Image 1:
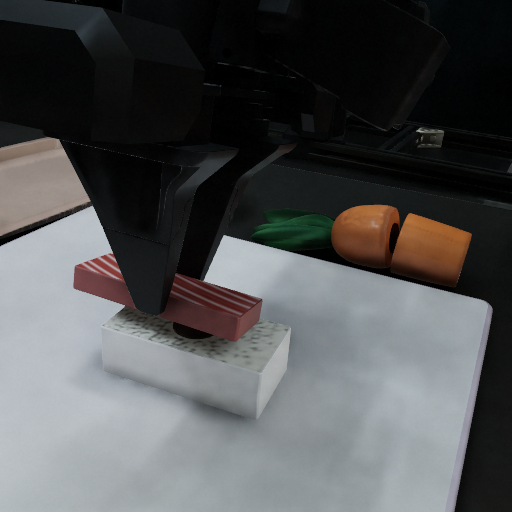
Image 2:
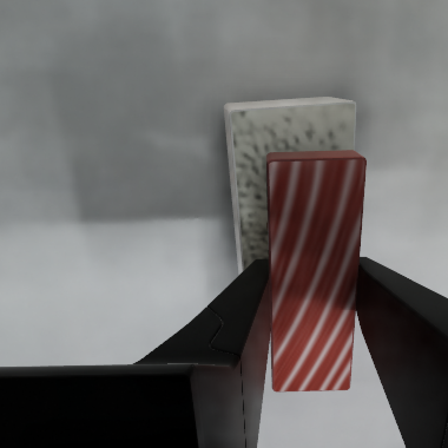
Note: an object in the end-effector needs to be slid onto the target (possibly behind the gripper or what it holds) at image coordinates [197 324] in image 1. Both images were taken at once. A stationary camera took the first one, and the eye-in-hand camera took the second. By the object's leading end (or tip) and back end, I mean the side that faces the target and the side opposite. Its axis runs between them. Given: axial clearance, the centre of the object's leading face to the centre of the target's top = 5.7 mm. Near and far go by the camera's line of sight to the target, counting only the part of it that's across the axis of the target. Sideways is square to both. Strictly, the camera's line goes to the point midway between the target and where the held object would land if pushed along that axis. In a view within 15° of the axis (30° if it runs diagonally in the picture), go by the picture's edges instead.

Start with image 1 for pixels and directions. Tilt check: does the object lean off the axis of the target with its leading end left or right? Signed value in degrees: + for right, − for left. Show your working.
Leading end at (165, 306)
10 mm back along its center line: (168, 284)
If it were straight, that would be at (165, 285)
The difference has a component of 2.7 px right
At about 2.48 px/mm, that's 2.7 / 2.48 = 1.1 mm
Its back end leans asin(1.1 / 10) = 6° that way, so its leading end points left
Final answer: -6
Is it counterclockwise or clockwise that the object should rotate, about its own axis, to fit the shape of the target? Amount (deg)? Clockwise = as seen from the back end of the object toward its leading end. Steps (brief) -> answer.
Across its leading end, its midline runs from (90, 282) to (248, 333)
Matched to the target, that would run from (88, 282) to (249, 332)
So it's rolled about 1° clockwise
Final answer: 1° counterclockwise
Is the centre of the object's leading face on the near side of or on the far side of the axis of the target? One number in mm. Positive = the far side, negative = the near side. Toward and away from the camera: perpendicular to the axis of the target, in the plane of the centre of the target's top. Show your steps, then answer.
Image 1: leading end at (165, 306), target at (197, 324)
Image 2: leading end at (308, 270), target at (297, 223)
Let g be the gap along the axis, d the offset away from image 1's camera, and s the offset to the right in image 1
s ≈ -13.4 mm
In image 1 it looks 7.2 mm out along the axis: 0.84 g + 0.54 d + 0.02 s = 7.2
In image 2 it looks -5.2 mm across the axis (right is positive): -1.0 d + 0.03 s = -5.2
Solving: g = 5.8 mm, d = 4.8 mm
Final answer: +4.8
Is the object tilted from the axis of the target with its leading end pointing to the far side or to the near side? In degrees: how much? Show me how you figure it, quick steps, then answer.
Leading end at (165, 306)
10 mm back along its center line: (168, 284)
If it were straight, that would be at (165, 285)
The difference has a component of 1.5 px to the far side
At about 1.18 px/mm, that's 1.5 / 1.18 = 1.3 mm
Its back end leans asin(1.3 / 10) = 7° that way, so its leading end points to the near side
Final answer: 7° to the near side
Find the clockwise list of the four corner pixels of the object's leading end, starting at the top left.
(71, 290), (107, 275), (259, 323), (235, 345)
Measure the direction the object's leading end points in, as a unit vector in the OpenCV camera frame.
[-0.16, 0.94, 0.30]
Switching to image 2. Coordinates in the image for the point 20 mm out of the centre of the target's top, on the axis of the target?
(317, 253)
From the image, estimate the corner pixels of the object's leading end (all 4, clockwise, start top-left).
(265, 151), (356, 148), (343, 365), (271, 367)
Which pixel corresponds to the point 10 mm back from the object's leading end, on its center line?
(313, 288)
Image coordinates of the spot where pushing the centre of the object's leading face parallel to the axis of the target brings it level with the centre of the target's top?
(303, 261)
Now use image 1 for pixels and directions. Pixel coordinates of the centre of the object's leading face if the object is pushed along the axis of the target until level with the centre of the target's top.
(165, 318)
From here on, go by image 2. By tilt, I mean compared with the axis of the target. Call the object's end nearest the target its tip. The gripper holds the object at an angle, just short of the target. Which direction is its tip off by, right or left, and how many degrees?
Right, 7 degrees
